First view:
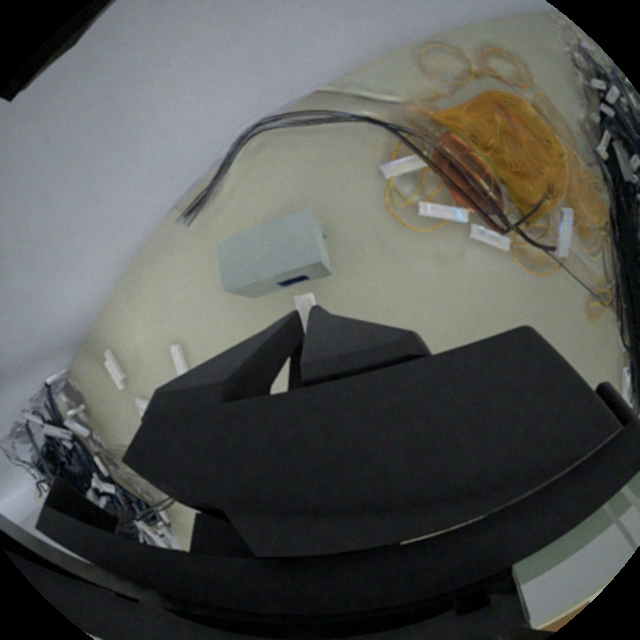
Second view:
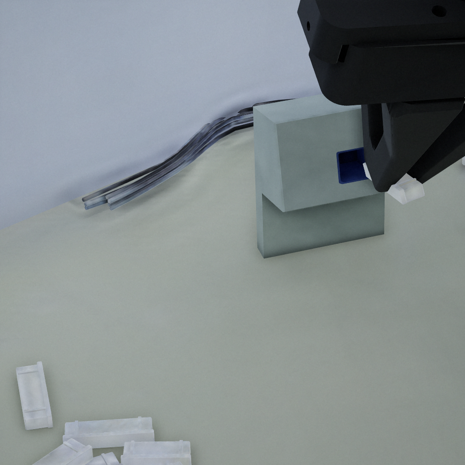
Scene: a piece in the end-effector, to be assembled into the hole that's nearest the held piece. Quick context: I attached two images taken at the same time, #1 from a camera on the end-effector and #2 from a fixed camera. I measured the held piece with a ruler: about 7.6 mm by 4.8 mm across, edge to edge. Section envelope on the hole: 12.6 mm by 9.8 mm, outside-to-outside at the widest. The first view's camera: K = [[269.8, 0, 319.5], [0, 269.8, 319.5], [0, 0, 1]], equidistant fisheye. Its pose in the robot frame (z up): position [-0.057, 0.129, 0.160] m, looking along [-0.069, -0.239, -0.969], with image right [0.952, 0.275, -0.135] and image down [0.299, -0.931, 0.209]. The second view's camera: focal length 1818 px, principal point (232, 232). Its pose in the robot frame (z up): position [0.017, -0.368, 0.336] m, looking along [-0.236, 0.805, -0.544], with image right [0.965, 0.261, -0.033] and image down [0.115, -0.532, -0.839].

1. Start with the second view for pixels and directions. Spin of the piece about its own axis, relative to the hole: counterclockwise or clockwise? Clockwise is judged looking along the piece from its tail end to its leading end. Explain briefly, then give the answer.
Across its leading end, its midline runs from (364, 170) to (386, 161)
Matched to the hole, that would run from (363, 168) to (386, 163)
So it's rolled about 10° counterclockwise
So: counterclockwise
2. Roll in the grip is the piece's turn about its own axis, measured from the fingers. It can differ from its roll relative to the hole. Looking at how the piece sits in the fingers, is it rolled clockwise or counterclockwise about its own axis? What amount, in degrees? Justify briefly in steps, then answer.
Across its leading end, its midline runs from (364, 170) to (386, 161)
Square in the fingers, that would run from (363, 166) to (386, 165)
So it's rolled about 16° counterclockwise
So: counterclockwise, 16 deg
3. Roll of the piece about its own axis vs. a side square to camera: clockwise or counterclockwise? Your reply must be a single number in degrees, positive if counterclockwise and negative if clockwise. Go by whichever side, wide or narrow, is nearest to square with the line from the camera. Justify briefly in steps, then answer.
Across its leading end, its midline runs from (364, 170) to (386, 161)
Square to the camera, that would run from (368, 175) to (382, 156)
So it's rolled about 36° clockwise
So: -36
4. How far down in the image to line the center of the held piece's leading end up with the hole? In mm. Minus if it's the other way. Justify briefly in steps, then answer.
Leading end at (375, 166), hole at (358, 164)
Gap along the axis ≈ 7.1 mm
Pushed straight in, it lands at (367, 160)
Its miss has a component of 3.6 px up in the image
Scale that way ≈ 3.07 px/mm
Offset = 3.6 / 3.07 = 1.2 mm
So: 1.2
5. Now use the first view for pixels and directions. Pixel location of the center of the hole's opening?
(293, 281)
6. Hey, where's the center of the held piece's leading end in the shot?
(303, 293)
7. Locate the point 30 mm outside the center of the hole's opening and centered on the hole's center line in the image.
(309, 346)
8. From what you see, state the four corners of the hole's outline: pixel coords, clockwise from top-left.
(277, 283), (303, 274), (309, 278), (284, 286)
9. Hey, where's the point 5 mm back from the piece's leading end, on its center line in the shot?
(305, 304)
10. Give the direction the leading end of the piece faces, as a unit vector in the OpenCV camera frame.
[-0.24, -0.97, 0.07]
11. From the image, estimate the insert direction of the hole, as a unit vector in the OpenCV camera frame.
[-0.24, -0.97, 0.08]
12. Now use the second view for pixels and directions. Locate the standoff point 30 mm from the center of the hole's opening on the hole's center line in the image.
(392, 190)
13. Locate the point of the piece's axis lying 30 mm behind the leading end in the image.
(411, 192)
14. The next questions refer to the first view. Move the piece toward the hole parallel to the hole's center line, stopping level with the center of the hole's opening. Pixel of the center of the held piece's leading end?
(299, 278)
